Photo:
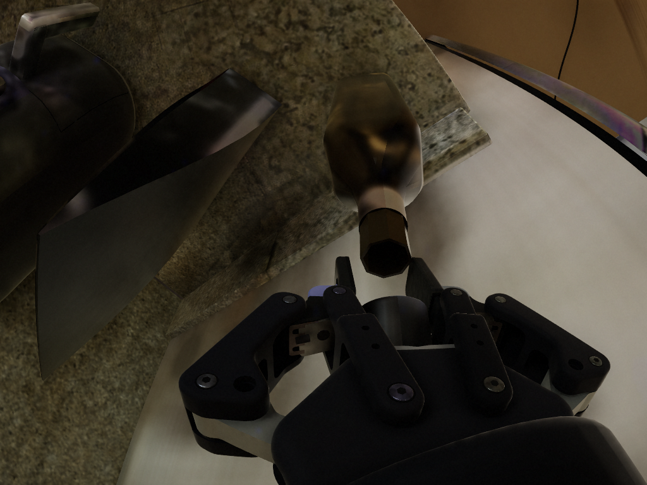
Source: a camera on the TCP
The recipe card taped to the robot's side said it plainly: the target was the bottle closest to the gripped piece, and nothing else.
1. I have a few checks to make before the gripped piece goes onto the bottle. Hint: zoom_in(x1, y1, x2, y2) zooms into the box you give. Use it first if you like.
zoom_in(330, 240, 490, 400)
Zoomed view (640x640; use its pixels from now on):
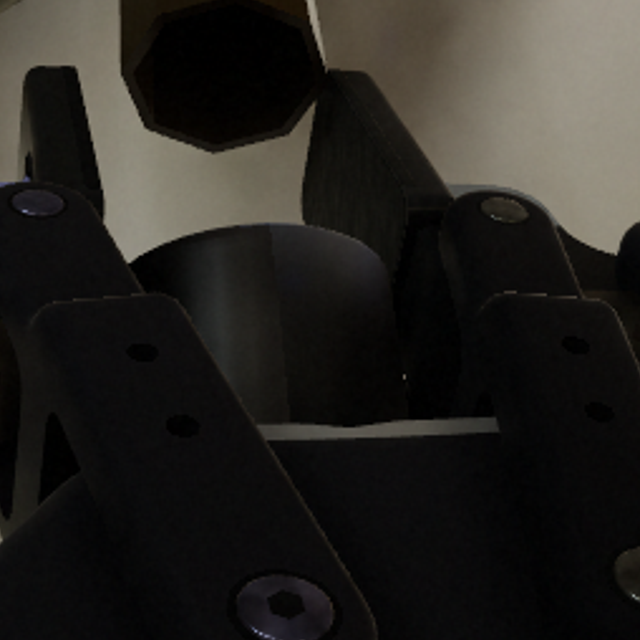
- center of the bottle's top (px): (226, 78)
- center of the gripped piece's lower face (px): (245, 287)
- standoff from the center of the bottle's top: 30 mm
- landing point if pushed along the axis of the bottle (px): (229, 100)
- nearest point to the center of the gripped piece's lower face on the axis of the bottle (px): (242, 265)
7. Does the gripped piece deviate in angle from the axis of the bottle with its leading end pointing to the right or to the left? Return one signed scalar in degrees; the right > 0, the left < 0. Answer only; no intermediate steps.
-1
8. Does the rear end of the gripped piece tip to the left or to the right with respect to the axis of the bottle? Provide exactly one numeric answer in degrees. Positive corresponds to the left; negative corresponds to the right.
-1
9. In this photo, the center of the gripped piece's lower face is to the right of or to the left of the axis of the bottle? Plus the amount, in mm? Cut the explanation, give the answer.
0 mm
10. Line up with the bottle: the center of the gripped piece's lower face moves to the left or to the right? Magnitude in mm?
0 mm
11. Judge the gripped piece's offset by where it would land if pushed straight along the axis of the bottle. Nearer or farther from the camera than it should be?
farther
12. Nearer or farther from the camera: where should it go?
nearer
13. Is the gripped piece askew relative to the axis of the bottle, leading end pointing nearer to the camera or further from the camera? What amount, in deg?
nearer, 13 degrees
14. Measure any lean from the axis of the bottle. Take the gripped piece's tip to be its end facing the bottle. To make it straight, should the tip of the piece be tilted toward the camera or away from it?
The tip should be tilted 13° away from the camera.
